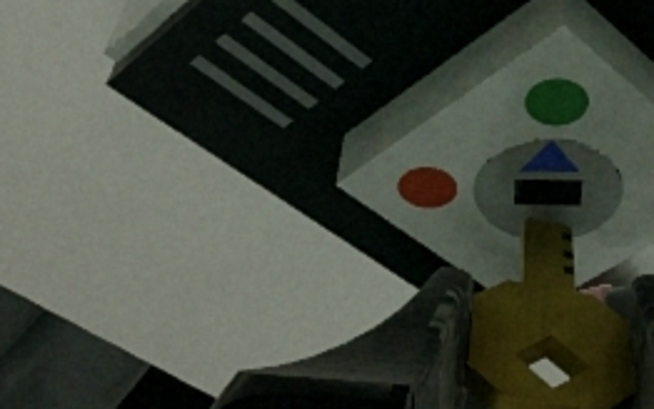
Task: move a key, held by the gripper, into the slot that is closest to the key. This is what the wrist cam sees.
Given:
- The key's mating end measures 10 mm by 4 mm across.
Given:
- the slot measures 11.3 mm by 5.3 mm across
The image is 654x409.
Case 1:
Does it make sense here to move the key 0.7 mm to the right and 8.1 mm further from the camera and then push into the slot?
Not yet. That move goes the wrong way. Tilt the key's tail end 16° further from the camera, pivoting on its leading end. Roll it 9° anticlockwise, as seen from its tail end. Shift the key 0.7 mm to the right and 8.1 mm nearer to the camera. Then push it straight in.
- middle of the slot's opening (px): (548, 192)
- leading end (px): (545, 224)
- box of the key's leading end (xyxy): [522, 214, 569, 234]
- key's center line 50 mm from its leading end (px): (549, 397)
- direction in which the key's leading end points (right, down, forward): [0.02, -0.38, 0.92]
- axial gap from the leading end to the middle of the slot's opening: 1.1 mm
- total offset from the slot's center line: 8.2 mm
